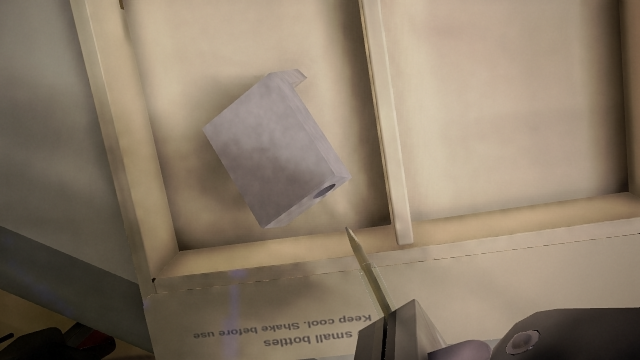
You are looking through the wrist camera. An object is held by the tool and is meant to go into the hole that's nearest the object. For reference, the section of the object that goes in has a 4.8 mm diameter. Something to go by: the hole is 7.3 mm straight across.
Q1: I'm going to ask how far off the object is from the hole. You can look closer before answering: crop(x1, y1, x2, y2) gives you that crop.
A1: crop(270, 140, 470, 340)
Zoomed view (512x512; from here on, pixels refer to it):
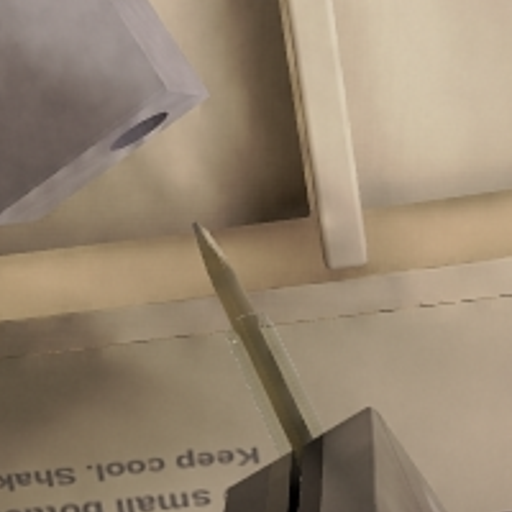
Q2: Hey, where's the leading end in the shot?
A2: [199, 226]
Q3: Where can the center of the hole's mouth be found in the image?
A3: [139, 131]
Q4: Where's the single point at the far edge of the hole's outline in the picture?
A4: [142, 137]
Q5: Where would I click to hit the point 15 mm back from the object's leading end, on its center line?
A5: [254, 342]
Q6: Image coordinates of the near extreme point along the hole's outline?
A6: [135, 125]
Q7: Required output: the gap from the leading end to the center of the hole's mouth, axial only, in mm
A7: 12
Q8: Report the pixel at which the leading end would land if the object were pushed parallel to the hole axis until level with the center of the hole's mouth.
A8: [139, 131]
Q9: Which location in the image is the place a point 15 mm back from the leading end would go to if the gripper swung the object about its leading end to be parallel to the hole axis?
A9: [278, 350]
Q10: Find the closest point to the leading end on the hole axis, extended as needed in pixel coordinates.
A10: [199, 226]
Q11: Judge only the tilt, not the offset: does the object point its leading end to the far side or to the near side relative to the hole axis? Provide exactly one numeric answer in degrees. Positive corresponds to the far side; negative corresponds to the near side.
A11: +27
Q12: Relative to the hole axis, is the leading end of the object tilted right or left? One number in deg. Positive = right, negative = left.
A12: +6
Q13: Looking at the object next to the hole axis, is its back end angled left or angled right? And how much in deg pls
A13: 6 deg left
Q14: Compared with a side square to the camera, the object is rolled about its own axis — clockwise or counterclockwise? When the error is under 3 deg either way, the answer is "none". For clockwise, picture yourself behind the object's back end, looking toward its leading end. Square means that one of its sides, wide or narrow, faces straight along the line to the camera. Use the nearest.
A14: Counterclockwise
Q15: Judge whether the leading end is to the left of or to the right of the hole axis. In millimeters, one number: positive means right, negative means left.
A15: 0
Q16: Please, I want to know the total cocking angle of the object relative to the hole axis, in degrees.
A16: 27
